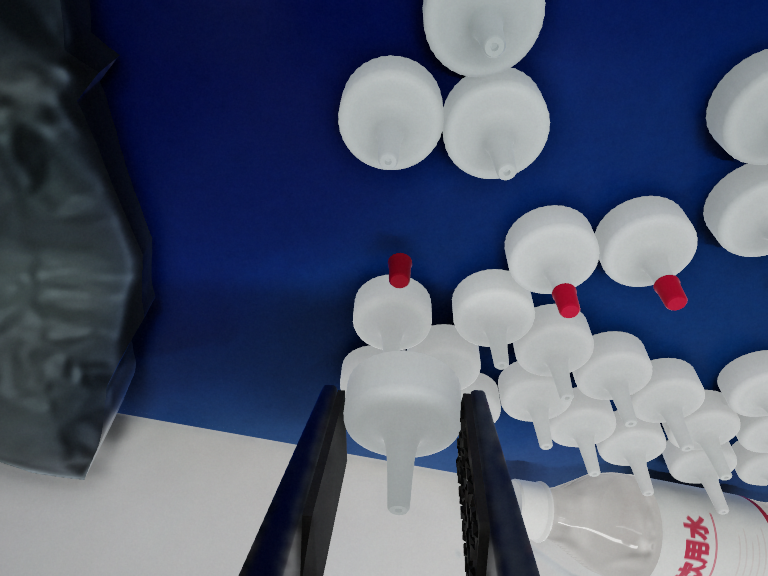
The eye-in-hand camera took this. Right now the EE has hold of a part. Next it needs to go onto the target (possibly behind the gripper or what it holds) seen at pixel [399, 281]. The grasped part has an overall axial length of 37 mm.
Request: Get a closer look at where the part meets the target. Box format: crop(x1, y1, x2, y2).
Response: crop(260, 220, 550, 510)
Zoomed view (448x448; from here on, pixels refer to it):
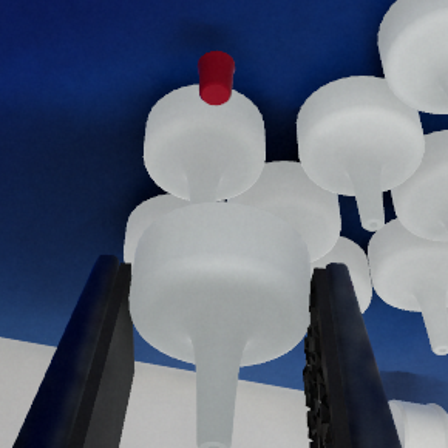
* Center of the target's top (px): [215, 95]
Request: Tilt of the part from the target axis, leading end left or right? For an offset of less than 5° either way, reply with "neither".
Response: neither
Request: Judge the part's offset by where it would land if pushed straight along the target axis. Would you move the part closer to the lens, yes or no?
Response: Yes
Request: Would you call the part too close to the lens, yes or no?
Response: No
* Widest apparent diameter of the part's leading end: 174 px
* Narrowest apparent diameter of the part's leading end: 111 px
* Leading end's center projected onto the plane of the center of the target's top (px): [223, 141]
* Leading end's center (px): [222, 260]
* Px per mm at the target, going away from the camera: 3.6
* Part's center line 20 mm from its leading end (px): [218, 352]
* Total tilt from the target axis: 2°
